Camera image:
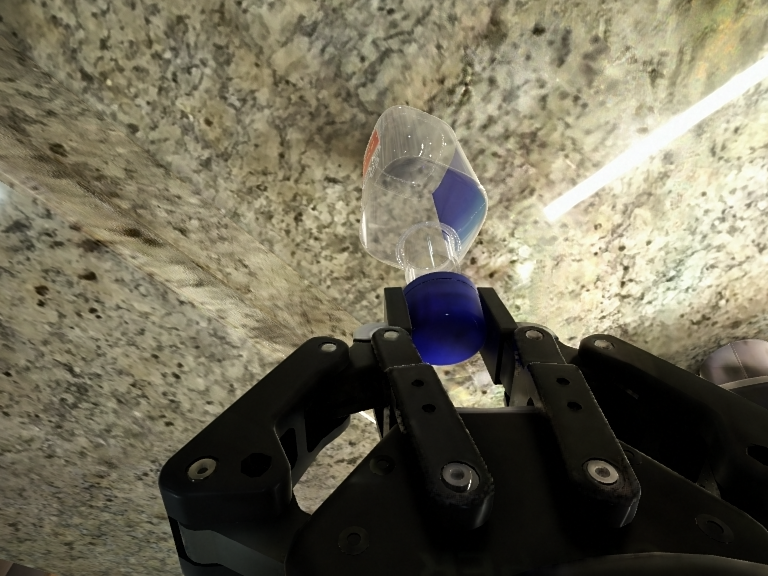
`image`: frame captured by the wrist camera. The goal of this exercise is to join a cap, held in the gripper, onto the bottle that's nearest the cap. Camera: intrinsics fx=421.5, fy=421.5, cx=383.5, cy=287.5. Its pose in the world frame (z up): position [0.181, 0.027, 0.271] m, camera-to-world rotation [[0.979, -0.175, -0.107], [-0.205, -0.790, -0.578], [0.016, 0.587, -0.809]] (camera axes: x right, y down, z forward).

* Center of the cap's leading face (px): (438,300)
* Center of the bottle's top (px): (432,274)
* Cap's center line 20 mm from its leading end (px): (445,339)
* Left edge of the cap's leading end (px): (399,307)
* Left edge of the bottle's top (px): (405,280)
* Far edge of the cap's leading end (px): (443,325)
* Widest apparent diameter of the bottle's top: 56 px
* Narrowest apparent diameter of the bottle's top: 45 px
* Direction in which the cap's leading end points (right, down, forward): [-0.03, -0.69, 0.72]
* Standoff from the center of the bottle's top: 26.2 mm
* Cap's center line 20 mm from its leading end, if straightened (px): (445,334)
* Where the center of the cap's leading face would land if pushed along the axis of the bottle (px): (431,264)
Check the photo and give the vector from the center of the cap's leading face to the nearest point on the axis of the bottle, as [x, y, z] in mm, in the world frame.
[-0.1, -5.5, 0.0]
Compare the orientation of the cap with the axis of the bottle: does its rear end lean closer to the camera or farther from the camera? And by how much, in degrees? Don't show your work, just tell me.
Farther, 8°
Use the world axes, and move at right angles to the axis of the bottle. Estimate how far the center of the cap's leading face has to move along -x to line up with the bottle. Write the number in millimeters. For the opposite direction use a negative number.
0.1
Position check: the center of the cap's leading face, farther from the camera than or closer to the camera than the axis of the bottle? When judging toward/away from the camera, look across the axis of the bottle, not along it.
Closer
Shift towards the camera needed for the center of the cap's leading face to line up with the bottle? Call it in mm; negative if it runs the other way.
-5.5
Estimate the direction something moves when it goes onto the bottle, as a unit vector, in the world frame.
[0.00, 0.00, -1.00]
